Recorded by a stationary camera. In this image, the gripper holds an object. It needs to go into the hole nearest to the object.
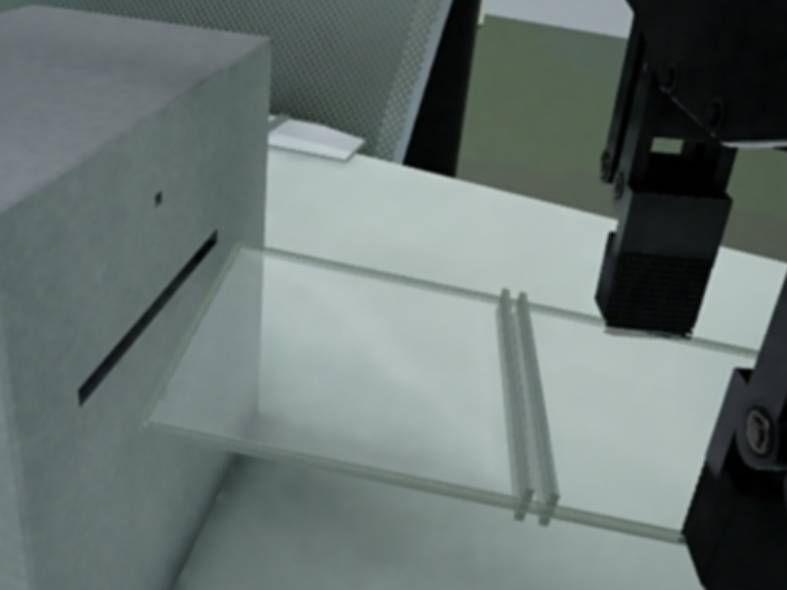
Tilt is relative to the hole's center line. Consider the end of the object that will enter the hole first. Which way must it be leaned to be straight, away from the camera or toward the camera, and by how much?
Away from the camera, 7.0°
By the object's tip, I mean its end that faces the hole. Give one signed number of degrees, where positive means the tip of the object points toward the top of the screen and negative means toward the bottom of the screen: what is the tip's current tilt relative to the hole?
1.5
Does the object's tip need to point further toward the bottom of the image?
Yes
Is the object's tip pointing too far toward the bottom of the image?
No
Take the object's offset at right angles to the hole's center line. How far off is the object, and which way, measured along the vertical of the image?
2 mm toward the bottom
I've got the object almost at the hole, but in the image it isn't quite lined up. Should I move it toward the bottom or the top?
top
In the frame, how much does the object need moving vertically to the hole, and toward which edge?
2 mm, toward the top edge
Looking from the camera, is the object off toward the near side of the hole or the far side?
Near side
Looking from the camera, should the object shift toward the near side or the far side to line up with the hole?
Far side
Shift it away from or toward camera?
Away
